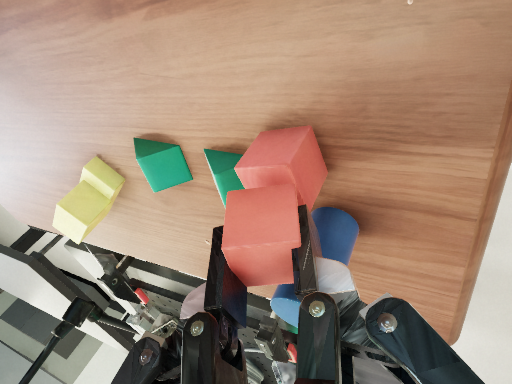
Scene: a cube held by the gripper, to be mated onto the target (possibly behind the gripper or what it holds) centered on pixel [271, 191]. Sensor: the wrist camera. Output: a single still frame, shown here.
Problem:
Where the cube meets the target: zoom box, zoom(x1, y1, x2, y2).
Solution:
zoom(190, 130, 370, 310)
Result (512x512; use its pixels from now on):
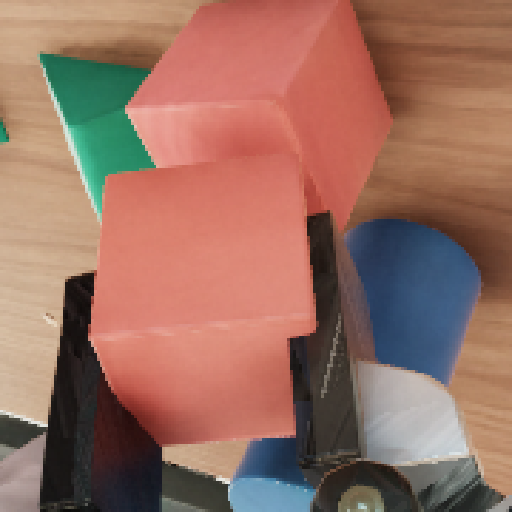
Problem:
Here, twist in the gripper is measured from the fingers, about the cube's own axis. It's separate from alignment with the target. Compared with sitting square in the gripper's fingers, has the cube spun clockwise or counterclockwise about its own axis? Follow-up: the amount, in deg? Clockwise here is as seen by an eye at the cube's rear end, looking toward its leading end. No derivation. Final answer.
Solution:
clockwise, 12°
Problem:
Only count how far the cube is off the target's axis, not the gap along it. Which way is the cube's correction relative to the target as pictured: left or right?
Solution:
Left
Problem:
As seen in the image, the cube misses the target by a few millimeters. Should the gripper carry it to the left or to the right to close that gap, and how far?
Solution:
To the left, 2.0 mm
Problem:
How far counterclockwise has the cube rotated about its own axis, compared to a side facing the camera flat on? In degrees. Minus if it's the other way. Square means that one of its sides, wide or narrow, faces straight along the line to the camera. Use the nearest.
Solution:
7
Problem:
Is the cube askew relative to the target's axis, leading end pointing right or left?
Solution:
left
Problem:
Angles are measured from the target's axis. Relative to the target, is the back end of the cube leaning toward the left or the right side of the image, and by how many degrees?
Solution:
Toward the right side, 23 degrees
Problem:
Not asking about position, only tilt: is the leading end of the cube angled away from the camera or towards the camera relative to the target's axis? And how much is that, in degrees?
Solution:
away, 10°
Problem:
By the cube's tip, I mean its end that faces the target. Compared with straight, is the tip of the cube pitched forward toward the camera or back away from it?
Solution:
The tip is pitched back away from the camera.
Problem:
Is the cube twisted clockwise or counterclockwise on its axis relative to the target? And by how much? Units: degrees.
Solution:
clockwise, 16°
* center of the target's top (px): (230, 175)
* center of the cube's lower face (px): (215, 225)
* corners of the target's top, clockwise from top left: (120, 108), (278, 99), (341, 242), (192, 236)
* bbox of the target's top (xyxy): [120, 99, 341, 242]
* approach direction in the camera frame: [0.42, -0.68, 0.60]
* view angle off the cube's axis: 50°
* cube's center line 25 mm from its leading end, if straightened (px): (143, 352)
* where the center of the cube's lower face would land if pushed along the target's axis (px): (240, 181)
